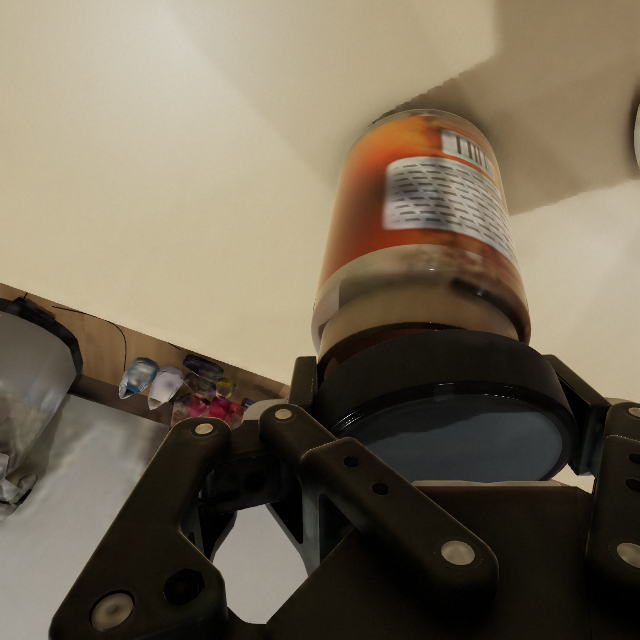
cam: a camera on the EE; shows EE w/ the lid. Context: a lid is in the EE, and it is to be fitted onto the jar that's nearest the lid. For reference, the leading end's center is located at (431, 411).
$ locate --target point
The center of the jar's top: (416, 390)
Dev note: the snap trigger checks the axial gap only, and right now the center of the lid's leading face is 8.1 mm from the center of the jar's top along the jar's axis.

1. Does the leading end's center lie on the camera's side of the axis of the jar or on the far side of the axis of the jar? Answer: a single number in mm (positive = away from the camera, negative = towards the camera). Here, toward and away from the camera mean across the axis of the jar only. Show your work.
Leading end at (431, 411), jar at (416, 390)
Gap along the axis ≈ 8.1 mm
Pushed straight on, it lands at (431, 389)
Its miss has a component of 0.8 px towards the camera
Scale that way ≈ 1.74 px/mm
Offset = 0.8 / 1.74 = 0.5 mm
So: -0.5
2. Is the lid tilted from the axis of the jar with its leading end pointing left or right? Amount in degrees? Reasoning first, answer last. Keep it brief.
Leading end at (431, 411)
10 mm back along its center line: (437, 439)
If it were straight, that would be at (432, 440)
The difference has a component of 4.9 px right
At about 3.48 px/mm, that's 4.9 / 3.48 = 1.4 mm
Its rear end leans asin(1.4 / 10) = 8° that way, so its leading end points left
So: 8° left
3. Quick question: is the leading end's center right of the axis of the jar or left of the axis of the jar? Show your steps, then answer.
Leading end at (431, 411), jar at (416, 390)
Gap along the axis ≈ 8.1 mm
Pushed straight on, it lands at (431, 389)
Its miss has a component of 15.0 px right
Scale that way ≈ 3.17 px/mm
Offset = 15.0 / 3.17 = 4.7 mm
So: right
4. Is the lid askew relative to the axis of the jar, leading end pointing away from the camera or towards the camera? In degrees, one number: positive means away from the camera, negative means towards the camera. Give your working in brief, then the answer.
Leading end at (431, 411)
10 mm back along its center line: (437, 439)
If it were straight, that would be at (432, 440)
The difference has a component of 0.6 px towards the camera
At about 1.64 px/mm, that's 0.6 / 1.64 = 0.4 mm
Its rear end leans asin(0.4 / 10) = 2° that way, so its leading end points away from the camera
So: 2
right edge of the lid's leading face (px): (556, 400)
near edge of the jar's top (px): (413, 321)
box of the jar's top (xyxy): [316, 321, 526, 439]
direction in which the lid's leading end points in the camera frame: [0.00, -0.71, 0.71]
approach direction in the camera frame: [0.13, -0.74, 0.66]
